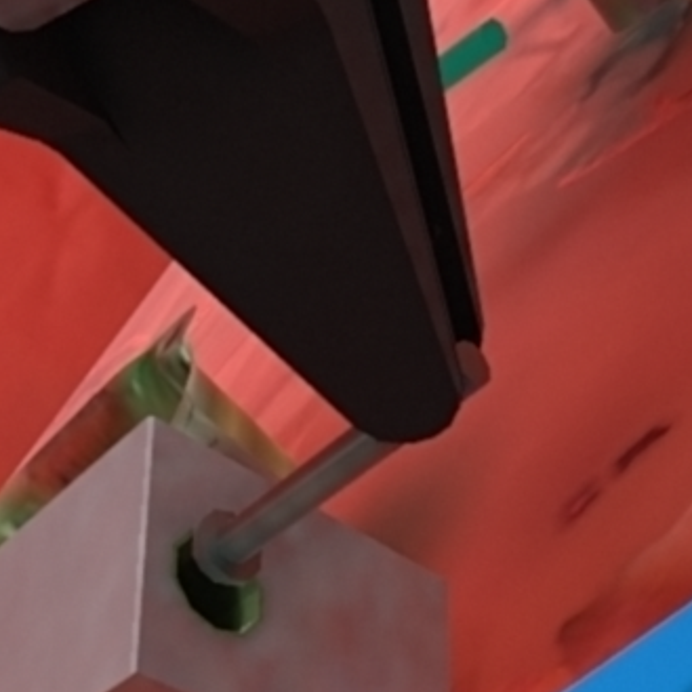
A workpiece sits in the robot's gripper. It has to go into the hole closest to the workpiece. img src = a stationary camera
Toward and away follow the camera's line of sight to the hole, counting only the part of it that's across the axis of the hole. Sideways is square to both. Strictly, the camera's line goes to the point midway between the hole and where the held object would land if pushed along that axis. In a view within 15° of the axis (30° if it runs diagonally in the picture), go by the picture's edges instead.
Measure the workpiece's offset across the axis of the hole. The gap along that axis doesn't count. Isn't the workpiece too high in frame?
Yes

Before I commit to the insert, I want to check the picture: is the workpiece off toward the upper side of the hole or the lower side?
It's off toward the upper side in the picture.

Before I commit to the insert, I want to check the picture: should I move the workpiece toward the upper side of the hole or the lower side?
Move it toward the lower side in the picture.

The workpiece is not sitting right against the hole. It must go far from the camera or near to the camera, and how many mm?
Far from the camera, by 1.5 mm.

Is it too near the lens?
Yes

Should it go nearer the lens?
No
